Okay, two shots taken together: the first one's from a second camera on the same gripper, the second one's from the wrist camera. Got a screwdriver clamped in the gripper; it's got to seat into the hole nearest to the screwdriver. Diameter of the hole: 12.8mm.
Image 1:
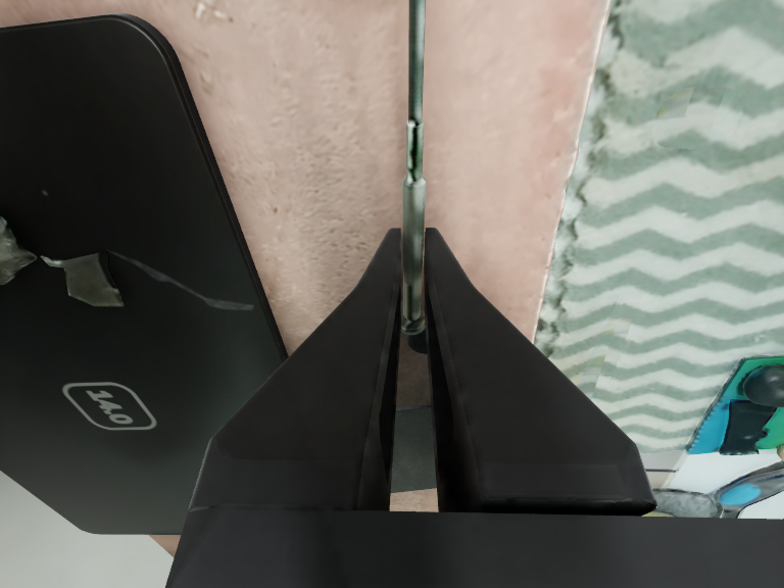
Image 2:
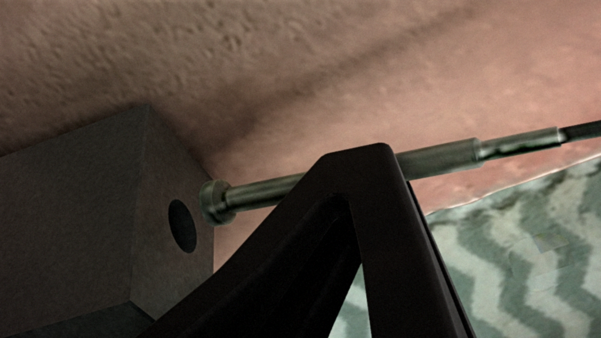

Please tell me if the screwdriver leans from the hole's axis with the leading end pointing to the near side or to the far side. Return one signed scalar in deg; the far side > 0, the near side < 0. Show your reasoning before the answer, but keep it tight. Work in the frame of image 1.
If it were straight, the screwdriver would be seen about 47° from end-on
It's seen about 35° from end-on
Its rear end leans 47 - 35 = 12° to the near side, so its leading end points to the far side
=> +12

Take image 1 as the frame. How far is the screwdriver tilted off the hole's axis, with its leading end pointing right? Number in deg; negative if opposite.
+2

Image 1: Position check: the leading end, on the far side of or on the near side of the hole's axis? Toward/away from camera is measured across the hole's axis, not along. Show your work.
Image 1: leading end at [411, 324], hole at [424, 341]
Image 2: leading end at [209, 204], hole at [182, 226]
Let g be the gap along the axis, d the offset away from image 1's camera, and s the offset to the right in image 1
s ≈ -5.2 mm
In image 1 it looks 5.2 mm out along the axis: 0.71 g + 0.71 d + 0.02 s = 5.2
In image 2 it looks -2.8 mm across the axis (down is positive): -0.59 d + 0.8 s = -2.8
Solving: g = 9.8 mm, d = -2.3 mm
=> near side

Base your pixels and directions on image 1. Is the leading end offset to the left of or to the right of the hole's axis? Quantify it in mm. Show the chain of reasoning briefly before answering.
Leading end at [411, 324], hole at [424, 341]
Gap along the axis ≈ 9.9 mm
Pushed straight in, it lands at [410, 344]
Its miss has a component of 14.2 px left
Scale that way ≈ 2.73 px/mm
Offset = 14.2 / 2.73 = 5.2 mm
=> 5.2 mm left
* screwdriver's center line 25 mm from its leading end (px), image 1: [412, 276]
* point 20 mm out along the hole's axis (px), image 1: [429, 299]
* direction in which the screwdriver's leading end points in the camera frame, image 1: [0.03, 0.64, 0.77]
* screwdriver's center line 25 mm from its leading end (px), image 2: [311, 184]
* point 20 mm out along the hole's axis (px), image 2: [262, 201]
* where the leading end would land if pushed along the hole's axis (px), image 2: [169, 217]
